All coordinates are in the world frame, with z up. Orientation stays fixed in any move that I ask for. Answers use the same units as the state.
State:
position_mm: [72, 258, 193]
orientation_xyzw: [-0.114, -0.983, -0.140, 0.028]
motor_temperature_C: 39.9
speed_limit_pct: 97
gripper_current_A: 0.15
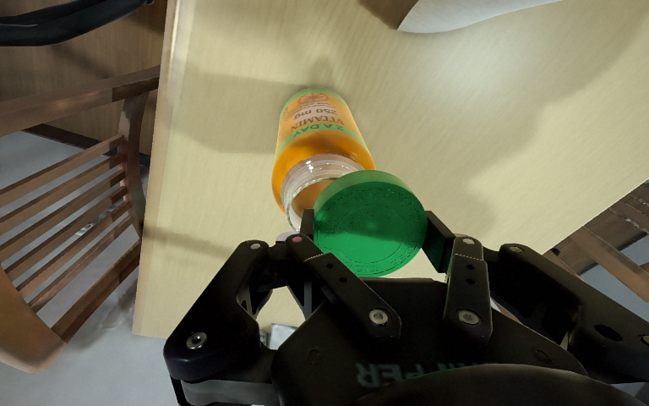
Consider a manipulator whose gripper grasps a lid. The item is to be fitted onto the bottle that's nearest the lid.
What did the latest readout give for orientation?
[-0.114, -0.983, -0.140, 0.028]

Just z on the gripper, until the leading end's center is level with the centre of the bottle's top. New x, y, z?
[72, 258, 176]
